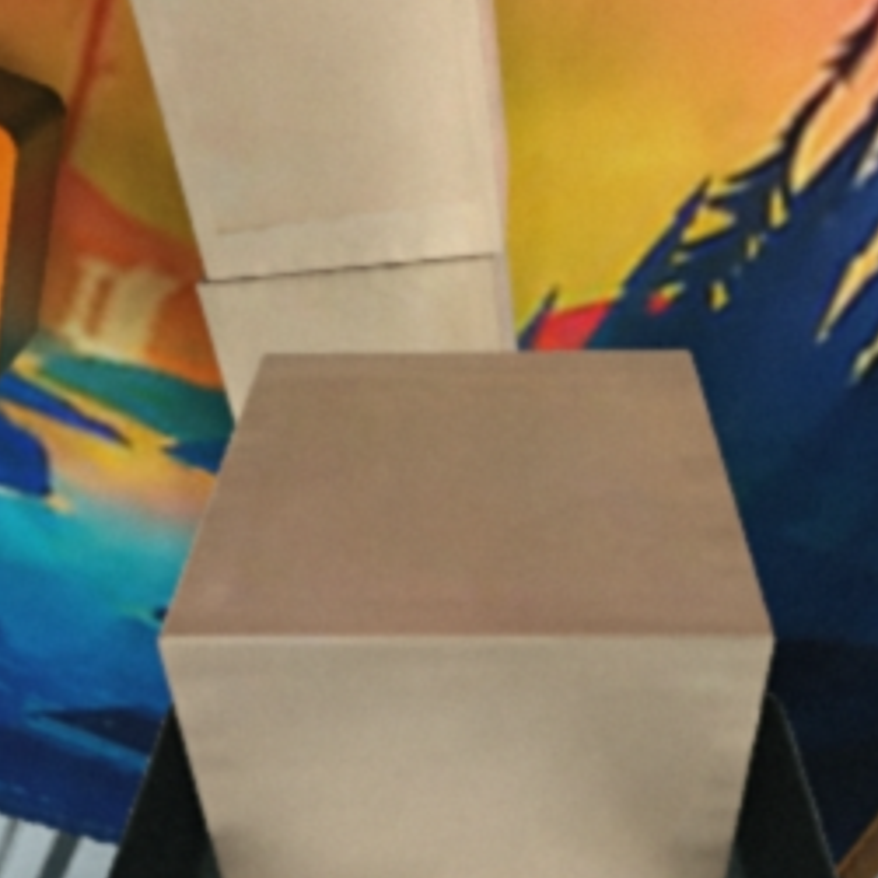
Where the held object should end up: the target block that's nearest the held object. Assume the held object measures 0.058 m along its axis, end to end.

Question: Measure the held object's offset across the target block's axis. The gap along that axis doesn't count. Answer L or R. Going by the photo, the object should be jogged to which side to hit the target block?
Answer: L
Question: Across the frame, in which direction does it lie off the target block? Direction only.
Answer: right
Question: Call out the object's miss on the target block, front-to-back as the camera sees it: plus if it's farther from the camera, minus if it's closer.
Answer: -19 mm
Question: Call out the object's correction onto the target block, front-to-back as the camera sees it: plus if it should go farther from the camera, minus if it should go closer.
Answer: +19 mm
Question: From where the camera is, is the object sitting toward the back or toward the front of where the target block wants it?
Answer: front
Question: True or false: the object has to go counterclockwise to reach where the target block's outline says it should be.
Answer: True.
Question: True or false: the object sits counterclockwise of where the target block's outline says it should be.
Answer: False.
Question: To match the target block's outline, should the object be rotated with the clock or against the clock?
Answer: against
